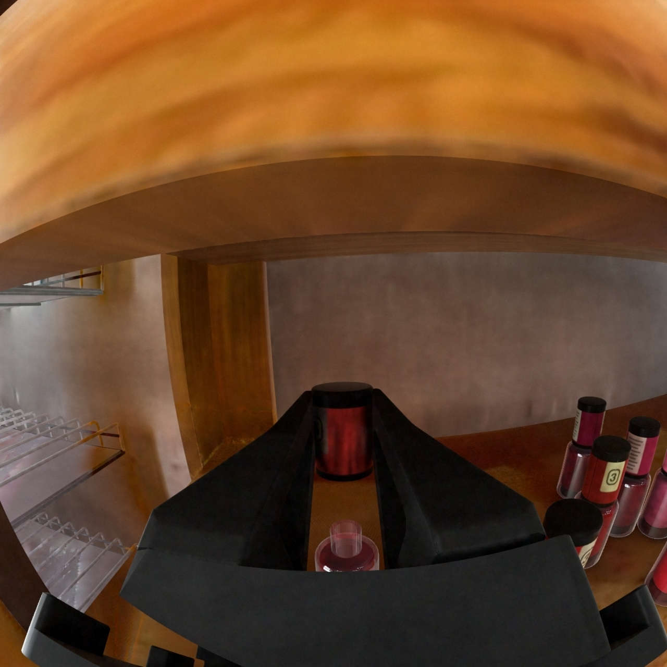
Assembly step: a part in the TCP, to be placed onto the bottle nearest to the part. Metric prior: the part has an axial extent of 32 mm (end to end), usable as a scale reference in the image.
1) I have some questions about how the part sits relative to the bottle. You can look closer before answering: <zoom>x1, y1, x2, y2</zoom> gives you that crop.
<zoom>230, 360, 460, 590</zoom>
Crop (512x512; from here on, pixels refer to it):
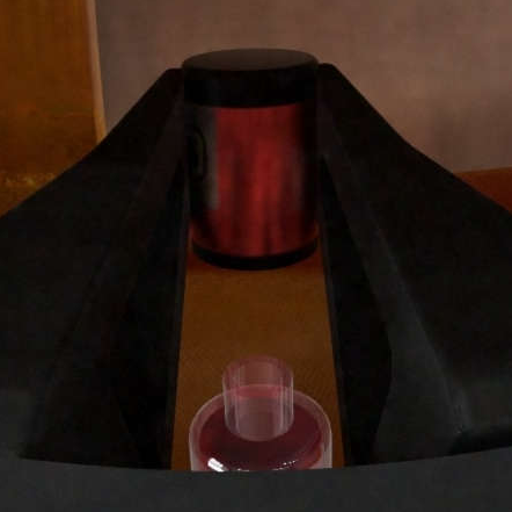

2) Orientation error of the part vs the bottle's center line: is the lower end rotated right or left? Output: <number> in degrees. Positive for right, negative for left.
-1

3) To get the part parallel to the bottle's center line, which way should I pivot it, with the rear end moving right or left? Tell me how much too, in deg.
left, 1 degree

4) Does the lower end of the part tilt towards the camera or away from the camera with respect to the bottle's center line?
towards

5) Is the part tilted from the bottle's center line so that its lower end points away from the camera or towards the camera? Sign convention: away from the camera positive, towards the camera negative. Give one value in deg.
-5

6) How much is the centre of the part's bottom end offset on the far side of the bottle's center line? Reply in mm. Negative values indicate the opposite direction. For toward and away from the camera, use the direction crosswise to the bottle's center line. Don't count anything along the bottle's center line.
-0.3

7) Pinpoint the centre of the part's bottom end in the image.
[254, 242]

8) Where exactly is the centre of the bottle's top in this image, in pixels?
[257, 376]

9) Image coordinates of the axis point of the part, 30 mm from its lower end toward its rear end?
[249, 69]

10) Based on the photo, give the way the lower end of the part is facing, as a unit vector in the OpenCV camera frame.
[0.03, 1.00, 0.01]

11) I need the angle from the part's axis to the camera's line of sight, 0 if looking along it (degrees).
65 degrees

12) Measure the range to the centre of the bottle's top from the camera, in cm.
14.2 cm

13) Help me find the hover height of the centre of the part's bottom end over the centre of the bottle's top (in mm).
30.1 mm

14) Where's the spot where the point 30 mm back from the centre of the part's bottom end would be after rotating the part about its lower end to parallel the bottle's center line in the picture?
[247, 73]
